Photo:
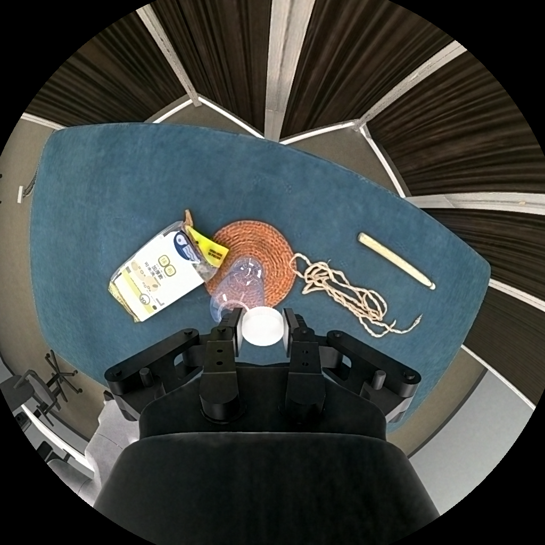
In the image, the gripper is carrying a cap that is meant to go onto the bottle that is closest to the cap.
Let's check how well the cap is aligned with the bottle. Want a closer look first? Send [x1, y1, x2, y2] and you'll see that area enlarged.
[170, 230, 340, 400]
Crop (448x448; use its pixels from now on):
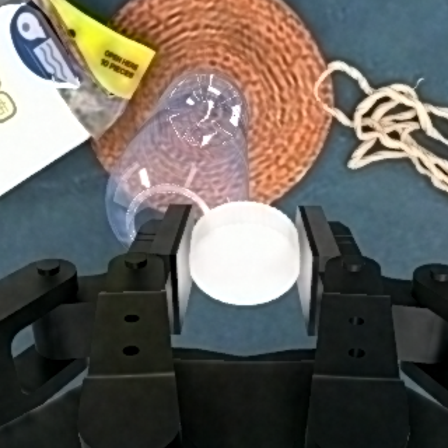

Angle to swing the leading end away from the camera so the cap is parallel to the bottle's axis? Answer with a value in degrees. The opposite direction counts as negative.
+12

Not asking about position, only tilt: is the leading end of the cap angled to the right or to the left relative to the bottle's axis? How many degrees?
1° left

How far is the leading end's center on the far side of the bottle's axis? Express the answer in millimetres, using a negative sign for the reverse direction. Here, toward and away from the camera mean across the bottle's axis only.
-10.9

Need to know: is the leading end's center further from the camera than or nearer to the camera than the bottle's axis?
nearer

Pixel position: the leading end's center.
[244, 243]

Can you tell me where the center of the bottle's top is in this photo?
[169, 226]

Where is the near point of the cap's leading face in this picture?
[254, 200]

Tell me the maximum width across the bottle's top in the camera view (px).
91

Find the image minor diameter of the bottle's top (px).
79

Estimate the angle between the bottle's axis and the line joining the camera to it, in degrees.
28

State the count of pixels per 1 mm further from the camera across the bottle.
2.6

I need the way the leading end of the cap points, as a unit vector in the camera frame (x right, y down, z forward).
[-0.03, -0.45, 0.89]

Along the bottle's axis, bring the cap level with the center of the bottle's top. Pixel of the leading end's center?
[244, 208]
